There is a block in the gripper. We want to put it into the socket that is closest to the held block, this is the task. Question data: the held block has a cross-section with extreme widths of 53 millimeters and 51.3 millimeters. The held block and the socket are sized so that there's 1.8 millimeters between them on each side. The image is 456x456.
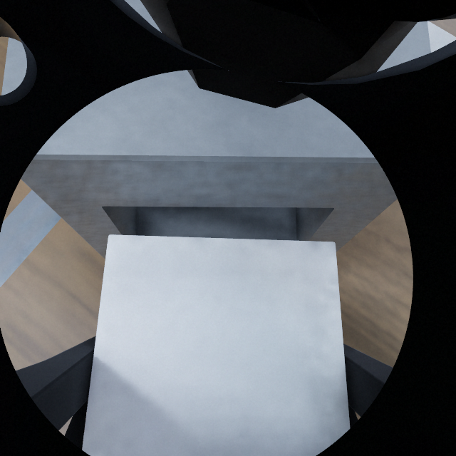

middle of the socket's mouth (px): (217, 234)
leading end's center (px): (219, 272)
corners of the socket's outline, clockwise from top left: (101, 206), (335, 207), (297, 254), (135, 253)
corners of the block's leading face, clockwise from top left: (108, 232), (335, 239), (297, 300), (134, 295)
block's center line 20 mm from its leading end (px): (217, 344)
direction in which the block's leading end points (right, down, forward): [0.01, -0.91, 0.41]
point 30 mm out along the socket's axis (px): (217, 338)
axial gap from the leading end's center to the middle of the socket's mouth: 12.1 mm
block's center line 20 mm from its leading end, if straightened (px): (219, 345)
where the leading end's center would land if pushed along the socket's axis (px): (219, 230)

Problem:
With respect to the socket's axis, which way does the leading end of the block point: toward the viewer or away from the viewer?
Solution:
away

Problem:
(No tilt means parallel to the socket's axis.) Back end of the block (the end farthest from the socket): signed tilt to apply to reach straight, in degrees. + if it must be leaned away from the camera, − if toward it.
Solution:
9°

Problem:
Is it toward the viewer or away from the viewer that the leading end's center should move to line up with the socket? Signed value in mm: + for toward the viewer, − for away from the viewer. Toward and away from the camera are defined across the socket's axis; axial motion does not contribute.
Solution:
-5.2

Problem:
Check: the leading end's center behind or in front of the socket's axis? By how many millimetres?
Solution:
in front, 5.2 mm

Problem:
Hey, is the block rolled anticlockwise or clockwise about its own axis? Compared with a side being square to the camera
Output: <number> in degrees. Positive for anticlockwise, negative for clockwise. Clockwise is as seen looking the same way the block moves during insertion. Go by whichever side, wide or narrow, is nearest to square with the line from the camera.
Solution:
-1

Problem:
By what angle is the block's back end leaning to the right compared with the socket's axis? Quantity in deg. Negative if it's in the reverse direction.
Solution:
-1

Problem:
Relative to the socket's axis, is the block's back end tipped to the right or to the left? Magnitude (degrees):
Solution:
left, 1 deg
